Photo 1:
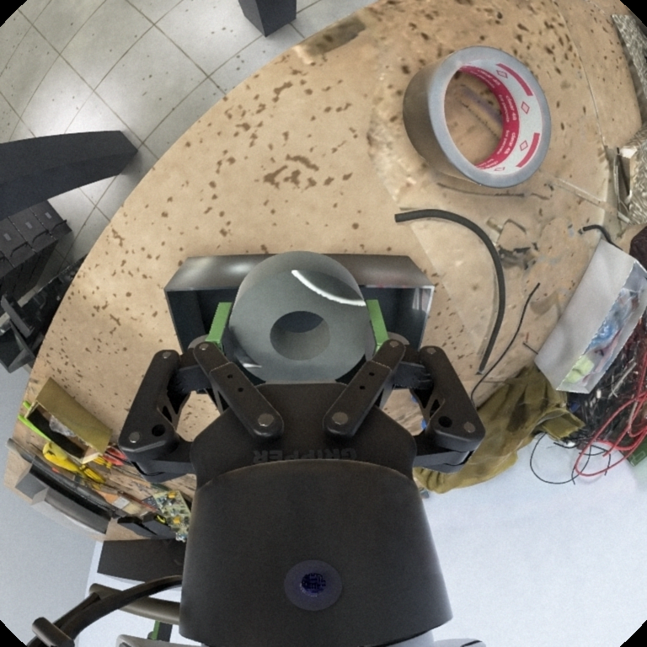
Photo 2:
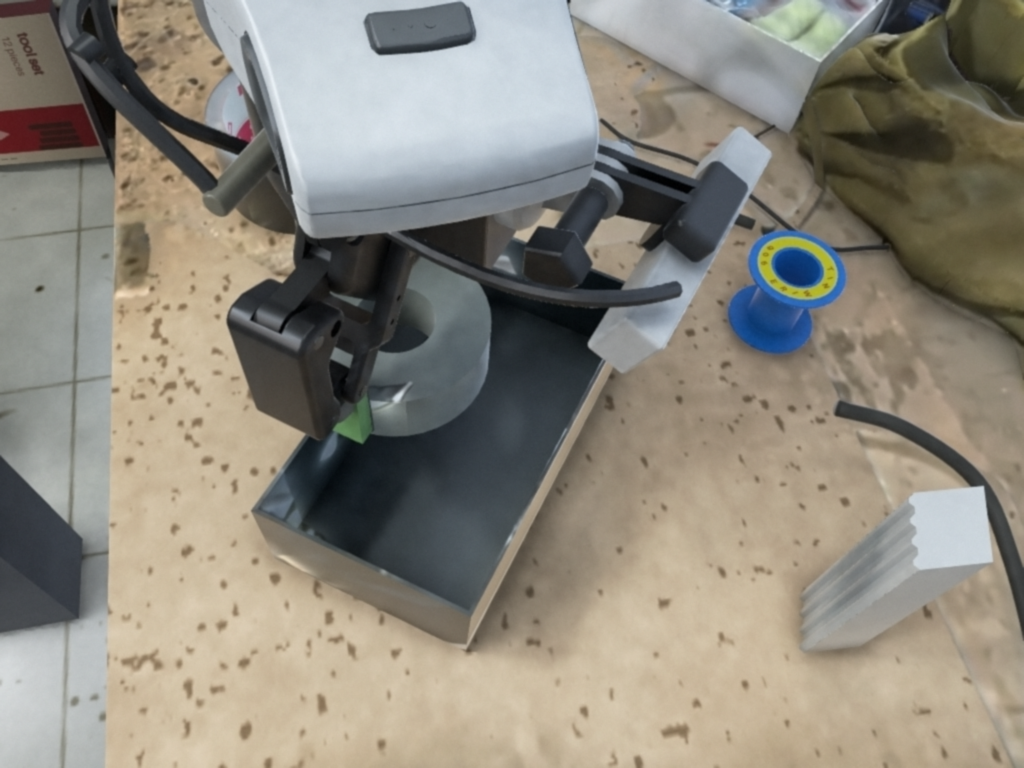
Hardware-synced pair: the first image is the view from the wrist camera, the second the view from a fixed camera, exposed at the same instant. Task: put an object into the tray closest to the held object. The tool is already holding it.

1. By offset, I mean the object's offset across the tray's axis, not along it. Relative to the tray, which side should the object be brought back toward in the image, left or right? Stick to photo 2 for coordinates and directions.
Right

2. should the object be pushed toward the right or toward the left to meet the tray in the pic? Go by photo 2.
toward the right

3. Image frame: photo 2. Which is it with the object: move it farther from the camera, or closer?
Move it closer to the camera, 15.1 mm.

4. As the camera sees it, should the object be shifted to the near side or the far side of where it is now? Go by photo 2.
the near side
